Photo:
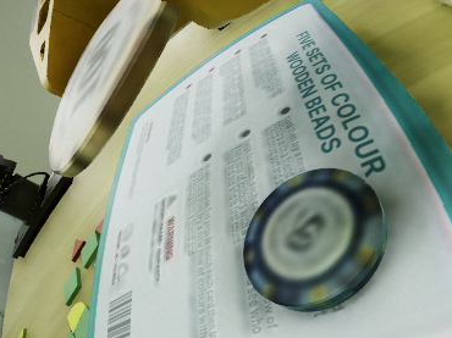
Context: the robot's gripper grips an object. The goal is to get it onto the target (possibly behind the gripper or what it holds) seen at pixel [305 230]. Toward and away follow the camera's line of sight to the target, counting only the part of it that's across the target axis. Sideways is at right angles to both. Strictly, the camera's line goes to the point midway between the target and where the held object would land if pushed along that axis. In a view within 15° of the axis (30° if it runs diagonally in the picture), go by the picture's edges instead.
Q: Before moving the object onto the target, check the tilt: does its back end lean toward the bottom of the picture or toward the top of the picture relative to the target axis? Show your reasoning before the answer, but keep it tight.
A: Leading end at [111, 70]
10 mm back along its center line: [61, 50]
If it were straight, that would be at [68, 39]
The difference has a component of 12.9 px toward the bottom of the picture
At about 6.21 px/mm, that's 12.9 / 6.21 = 2.1 mm
Its back end leans asin(2.1 / 10) = 12° that way, so its leading end points toward the top of the picture
Answer: Down
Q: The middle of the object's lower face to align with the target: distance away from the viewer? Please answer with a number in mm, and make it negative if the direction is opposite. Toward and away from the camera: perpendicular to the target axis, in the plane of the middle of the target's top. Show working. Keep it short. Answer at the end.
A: Leading end at [111, 70], target at [305, 230]
Gap along the axis ≈ 56.9 mm
Pushed straight on, it lands at [282, 214]
Its miss has a component of 27.1 px away from the viewer
Scale that way ≈ 2.82 px/mm
Offset = 27.1 / 2.82 = 9.6 mm
Answer: -9.6
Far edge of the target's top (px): [266, 194]
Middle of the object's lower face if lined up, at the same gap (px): [121, 69]
